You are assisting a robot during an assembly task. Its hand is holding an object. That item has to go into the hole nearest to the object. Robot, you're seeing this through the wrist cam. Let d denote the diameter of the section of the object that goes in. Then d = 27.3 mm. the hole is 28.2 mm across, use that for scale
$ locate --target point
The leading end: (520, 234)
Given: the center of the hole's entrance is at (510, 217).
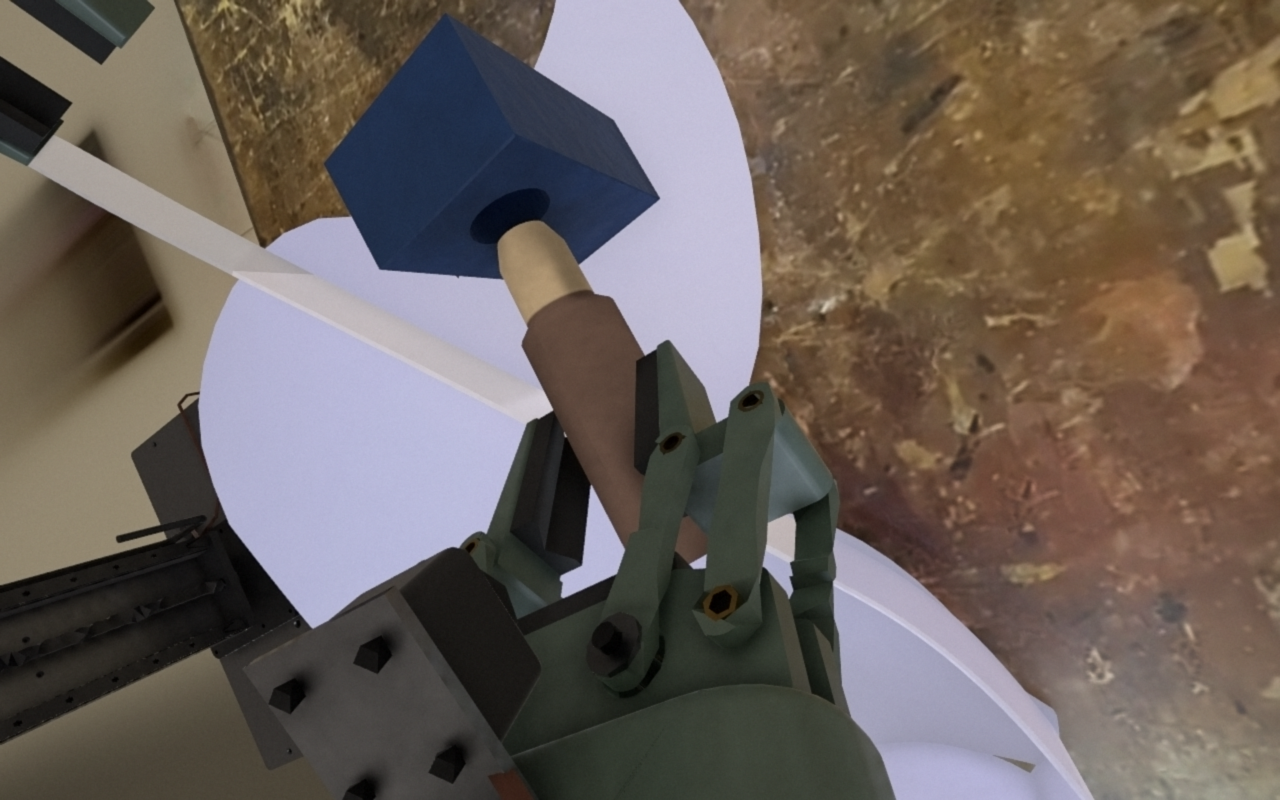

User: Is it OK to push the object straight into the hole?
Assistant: No. Move the object 9.2 mm towards the camera. Then guide it straight in.
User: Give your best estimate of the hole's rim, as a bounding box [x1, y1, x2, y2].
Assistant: [469, 188, 550, 244]
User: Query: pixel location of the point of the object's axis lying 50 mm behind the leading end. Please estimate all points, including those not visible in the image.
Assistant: (589, 363)
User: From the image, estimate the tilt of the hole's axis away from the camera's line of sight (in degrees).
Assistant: 63.4°
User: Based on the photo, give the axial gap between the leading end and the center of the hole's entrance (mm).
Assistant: 2.5 mm
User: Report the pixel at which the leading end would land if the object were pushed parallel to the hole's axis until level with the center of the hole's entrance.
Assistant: (517, 228)
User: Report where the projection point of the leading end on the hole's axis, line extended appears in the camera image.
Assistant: (514, 223)
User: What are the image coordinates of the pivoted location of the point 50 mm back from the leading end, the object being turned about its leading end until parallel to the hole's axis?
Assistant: (592, 362)
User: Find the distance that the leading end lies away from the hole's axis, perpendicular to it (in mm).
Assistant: 9.2 mm
